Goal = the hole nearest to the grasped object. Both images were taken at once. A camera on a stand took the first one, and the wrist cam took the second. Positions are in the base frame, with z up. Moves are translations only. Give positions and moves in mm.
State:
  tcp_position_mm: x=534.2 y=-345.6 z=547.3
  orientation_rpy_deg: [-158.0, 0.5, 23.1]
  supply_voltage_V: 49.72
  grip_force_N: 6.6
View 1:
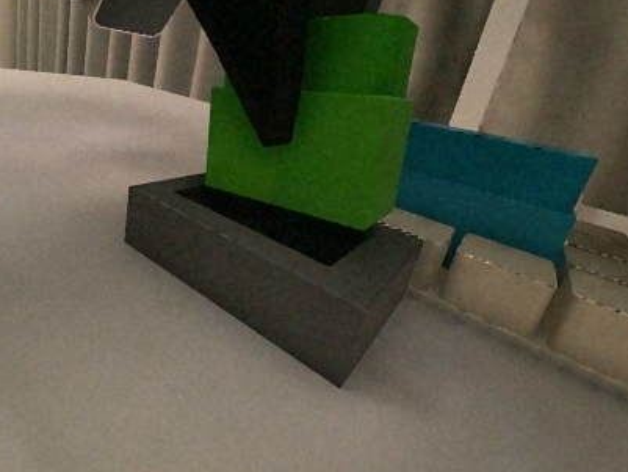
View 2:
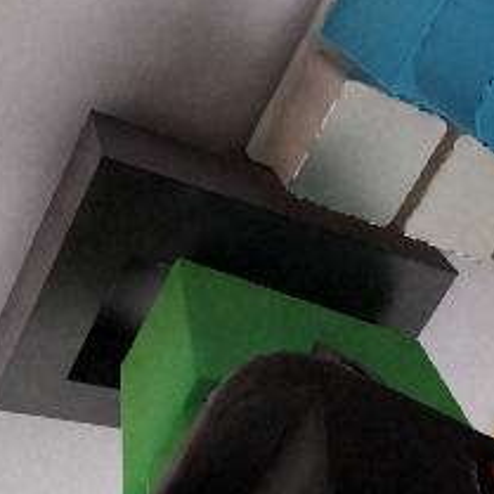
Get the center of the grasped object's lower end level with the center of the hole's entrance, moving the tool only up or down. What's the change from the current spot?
x=0.0 y=0.0 z=-7.5
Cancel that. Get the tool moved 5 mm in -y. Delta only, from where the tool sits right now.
x=0.0 y=-5.0 z=0.0
